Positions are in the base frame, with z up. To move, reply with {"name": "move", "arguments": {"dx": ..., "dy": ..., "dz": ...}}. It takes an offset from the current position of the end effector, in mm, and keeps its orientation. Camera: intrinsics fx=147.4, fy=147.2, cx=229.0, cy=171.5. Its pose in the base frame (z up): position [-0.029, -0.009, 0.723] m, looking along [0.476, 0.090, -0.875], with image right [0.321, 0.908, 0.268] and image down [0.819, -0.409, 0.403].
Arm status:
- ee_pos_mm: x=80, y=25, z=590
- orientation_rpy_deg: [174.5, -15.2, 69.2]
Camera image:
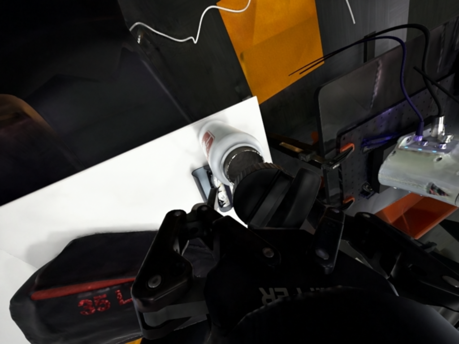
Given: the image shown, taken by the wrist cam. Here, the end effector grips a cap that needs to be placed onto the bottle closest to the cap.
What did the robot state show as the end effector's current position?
x=80, y=25, z=590
